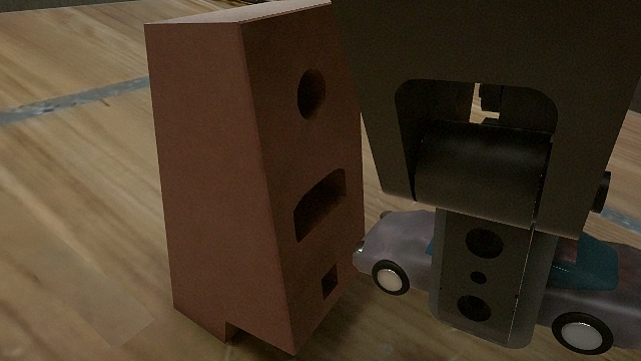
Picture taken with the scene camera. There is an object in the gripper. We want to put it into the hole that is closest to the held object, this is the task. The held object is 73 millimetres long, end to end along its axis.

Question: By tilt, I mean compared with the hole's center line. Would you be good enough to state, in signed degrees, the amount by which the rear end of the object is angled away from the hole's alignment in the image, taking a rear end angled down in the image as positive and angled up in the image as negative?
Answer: -3°

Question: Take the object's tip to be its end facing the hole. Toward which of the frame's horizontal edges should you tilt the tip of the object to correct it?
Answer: Toward the top edge

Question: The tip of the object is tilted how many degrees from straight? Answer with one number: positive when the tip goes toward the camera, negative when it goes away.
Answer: -2°

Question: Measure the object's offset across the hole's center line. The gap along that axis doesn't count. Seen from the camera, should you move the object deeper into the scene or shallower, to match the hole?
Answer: Shallower

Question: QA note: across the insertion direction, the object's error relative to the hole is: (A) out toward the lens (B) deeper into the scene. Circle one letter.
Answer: B

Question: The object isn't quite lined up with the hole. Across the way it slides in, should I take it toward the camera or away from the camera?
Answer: toward

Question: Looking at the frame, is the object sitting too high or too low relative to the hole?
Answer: Too low
